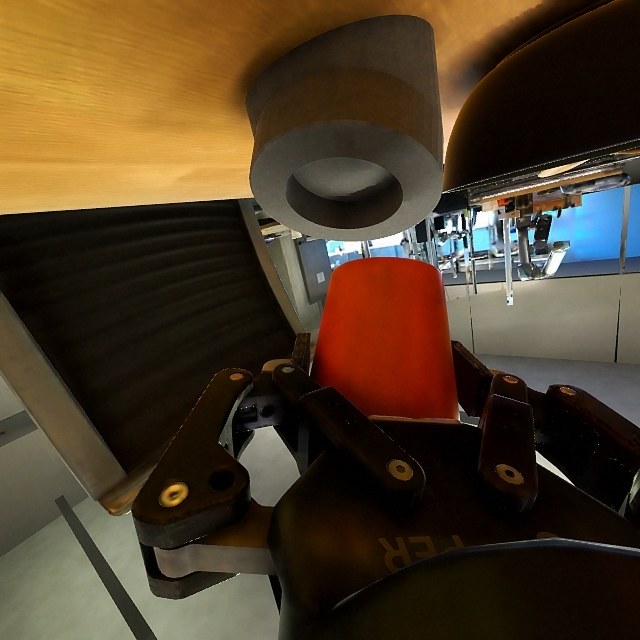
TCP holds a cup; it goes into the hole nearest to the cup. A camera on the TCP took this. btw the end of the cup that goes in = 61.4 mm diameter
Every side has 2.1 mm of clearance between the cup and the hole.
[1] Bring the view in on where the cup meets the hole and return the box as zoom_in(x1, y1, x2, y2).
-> zoom_in(170, 60, 550, 440)
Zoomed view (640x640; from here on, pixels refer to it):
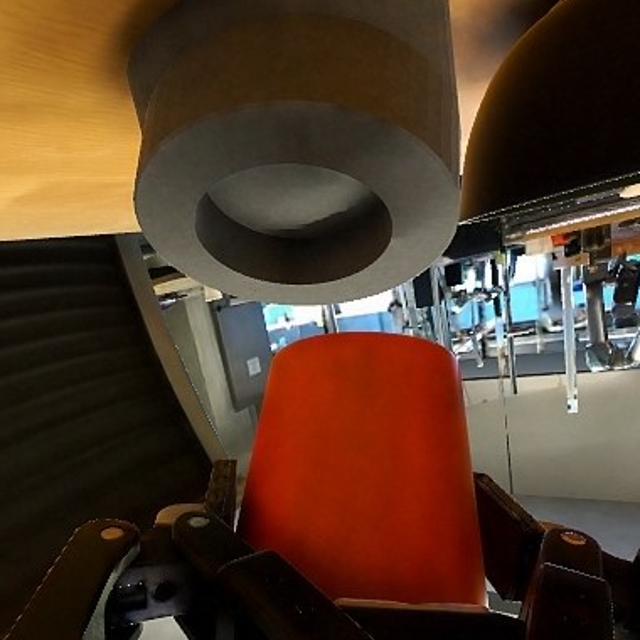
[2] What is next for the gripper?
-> Swing the cup's tail end 5° nearer to the camera, pivoting on its leading end. Move the cup 25.6 mm to the left. Then slide it straight in.
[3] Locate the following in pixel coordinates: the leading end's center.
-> (362, 357)
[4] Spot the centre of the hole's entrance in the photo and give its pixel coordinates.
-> (291, 235)
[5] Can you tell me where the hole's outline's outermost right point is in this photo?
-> (391, 237)
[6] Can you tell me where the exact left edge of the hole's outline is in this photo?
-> (196, 234)
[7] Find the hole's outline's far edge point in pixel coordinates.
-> (294, 284)
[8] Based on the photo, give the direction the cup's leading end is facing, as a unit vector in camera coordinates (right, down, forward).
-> [0.08, -0.99, 0.11]
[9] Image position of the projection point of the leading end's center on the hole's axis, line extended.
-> (281, 353)
